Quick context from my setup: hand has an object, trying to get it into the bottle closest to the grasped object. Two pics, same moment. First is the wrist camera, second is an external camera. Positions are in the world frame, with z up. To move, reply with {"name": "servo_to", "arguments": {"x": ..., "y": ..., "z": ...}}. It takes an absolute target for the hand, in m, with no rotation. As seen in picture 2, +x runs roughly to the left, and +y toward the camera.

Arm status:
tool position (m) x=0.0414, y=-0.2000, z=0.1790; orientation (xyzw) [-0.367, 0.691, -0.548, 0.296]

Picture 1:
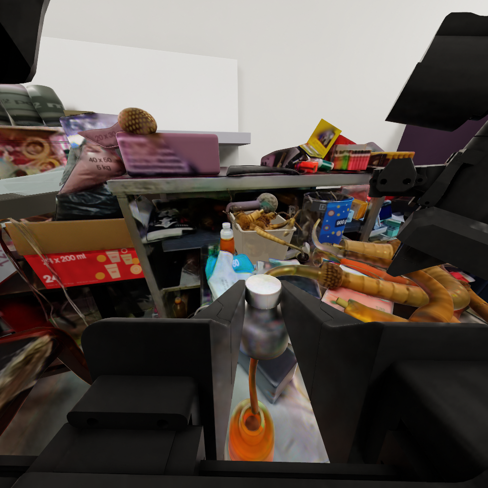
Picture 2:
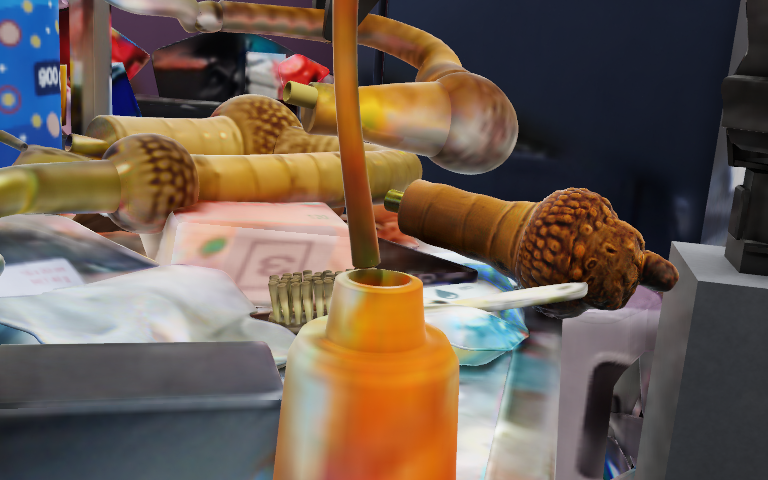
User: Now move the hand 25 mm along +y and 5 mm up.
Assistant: {"name": "servo_to", "arguments": {"x": 0.0414, "y": -0.1750, "z": 0.1840}}
